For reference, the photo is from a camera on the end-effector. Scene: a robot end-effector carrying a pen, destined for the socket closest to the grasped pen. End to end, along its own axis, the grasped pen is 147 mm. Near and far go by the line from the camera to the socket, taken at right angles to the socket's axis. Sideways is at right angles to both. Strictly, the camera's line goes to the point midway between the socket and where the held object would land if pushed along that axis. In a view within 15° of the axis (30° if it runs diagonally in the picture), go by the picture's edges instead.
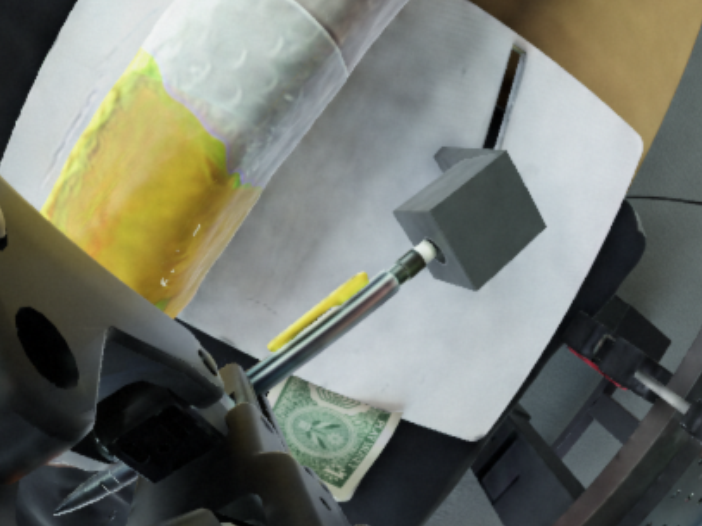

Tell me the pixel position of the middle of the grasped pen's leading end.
(430, 247)

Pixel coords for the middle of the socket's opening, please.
(435, 251)

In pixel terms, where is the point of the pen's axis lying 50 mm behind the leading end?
(301, 350)

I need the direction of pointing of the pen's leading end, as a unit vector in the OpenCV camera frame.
[0.77, -0.55, 0.32]

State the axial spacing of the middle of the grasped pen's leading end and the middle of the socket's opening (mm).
1.8 mm

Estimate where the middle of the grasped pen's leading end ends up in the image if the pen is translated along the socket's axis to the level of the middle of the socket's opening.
(434, 244)

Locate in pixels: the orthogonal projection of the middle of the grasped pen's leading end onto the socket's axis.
(431, 254)

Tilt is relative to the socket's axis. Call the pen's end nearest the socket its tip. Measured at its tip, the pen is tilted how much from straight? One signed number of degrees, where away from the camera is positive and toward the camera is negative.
+6°

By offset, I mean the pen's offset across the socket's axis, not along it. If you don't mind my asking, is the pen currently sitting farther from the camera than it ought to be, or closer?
closer

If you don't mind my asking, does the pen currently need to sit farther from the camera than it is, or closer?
farther
